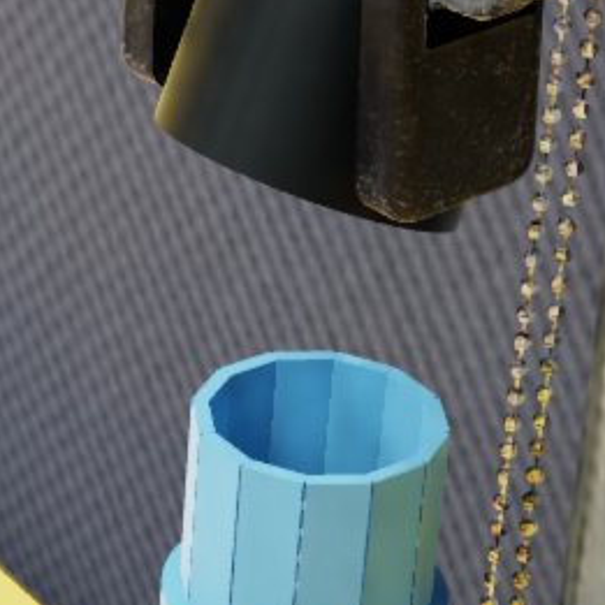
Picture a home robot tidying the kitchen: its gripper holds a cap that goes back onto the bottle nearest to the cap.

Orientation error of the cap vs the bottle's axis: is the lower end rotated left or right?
left
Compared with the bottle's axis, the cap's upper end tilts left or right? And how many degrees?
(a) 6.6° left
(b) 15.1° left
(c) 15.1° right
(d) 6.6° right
c
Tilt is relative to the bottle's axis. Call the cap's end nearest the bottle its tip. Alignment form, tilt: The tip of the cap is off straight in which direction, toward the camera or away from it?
The tip is off straight by 17.9° toward the camera.
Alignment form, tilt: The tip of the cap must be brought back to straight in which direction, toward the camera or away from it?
The tip must be brought back 17.9° away from the camera.
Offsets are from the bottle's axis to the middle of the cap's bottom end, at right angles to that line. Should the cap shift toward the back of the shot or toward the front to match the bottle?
Toward the back
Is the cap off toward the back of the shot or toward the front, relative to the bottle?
Toward the front
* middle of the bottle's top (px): [320, 414]
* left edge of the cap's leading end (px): [153, 116]
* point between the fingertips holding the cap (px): [323, 138]
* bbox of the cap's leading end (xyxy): [154, 111, 457, 233]
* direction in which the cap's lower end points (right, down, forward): [-0.34, 0.92, 0.21]
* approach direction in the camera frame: [-0.08, 0.86, 0.51]
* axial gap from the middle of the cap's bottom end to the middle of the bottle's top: 38 mm
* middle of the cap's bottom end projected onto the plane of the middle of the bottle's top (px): [283, 452]
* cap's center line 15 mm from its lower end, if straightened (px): [316, 54]
